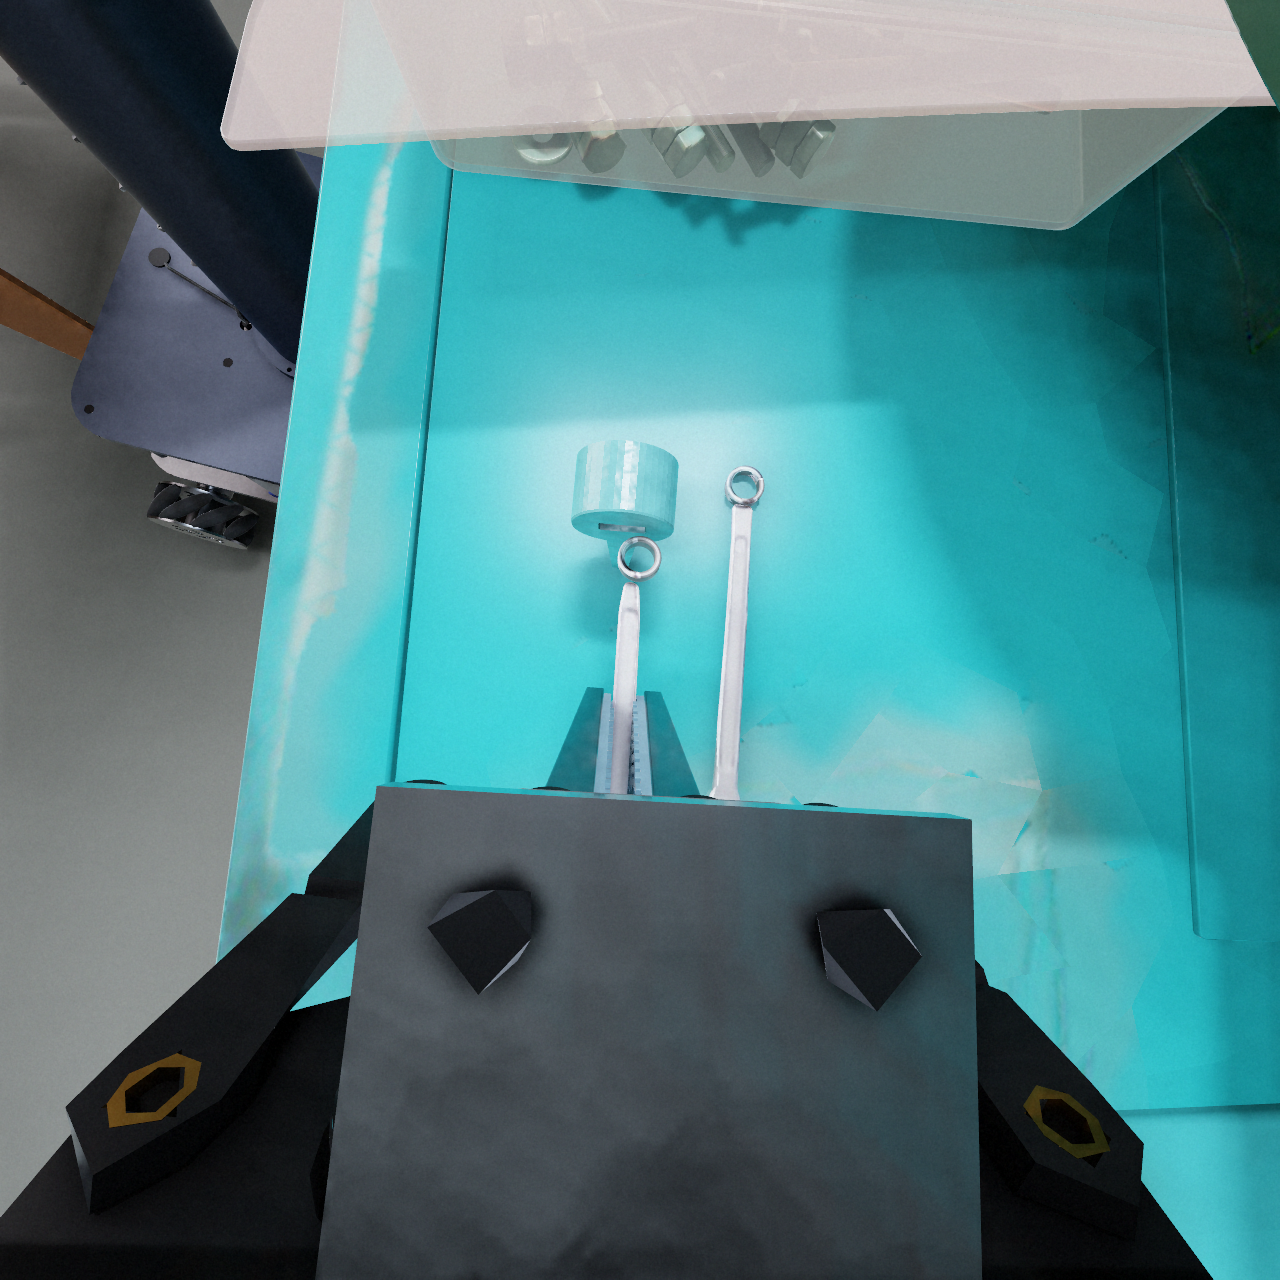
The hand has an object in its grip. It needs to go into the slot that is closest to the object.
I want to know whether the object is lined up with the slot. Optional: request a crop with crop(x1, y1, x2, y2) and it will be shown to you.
crop(560, 510, 780, 730)
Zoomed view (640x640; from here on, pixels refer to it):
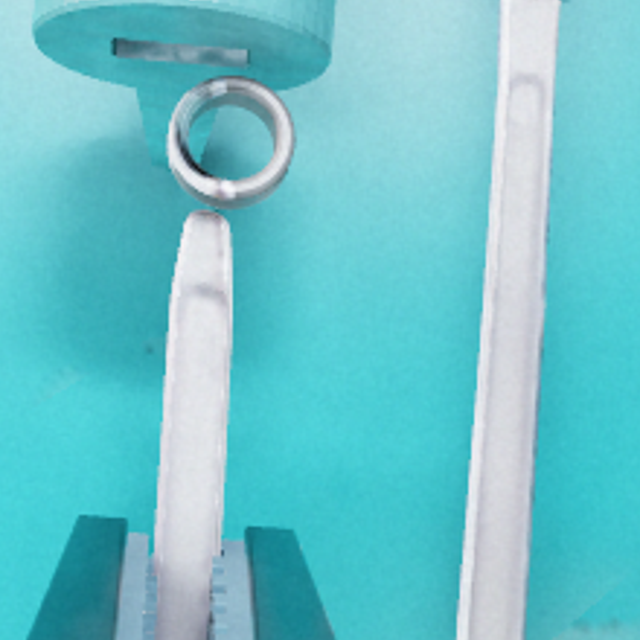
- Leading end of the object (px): (234, 82)
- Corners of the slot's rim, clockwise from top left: (110, 37), (253, 50), (249, 69), (111, 56)
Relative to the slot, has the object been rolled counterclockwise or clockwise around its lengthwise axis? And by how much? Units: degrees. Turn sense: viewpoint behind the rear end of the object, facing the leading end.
Clockwise, 1°
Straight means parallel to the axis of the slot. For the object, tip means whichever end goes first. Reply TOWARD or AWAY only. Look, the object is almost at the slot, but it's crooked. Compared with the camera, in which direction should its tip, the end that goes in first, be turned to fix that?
TOWARD
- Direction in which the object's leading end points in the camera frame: [0.06, -0.98, 0.19]
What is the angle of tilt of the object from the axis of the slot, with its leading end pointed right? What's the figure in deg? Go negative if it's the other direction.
-1
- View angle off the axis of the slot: 73°
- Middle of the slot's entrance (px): (181, 53)
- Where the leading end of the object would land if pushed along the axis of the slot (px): (236, 57)
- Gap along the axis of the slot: 2.4 mm
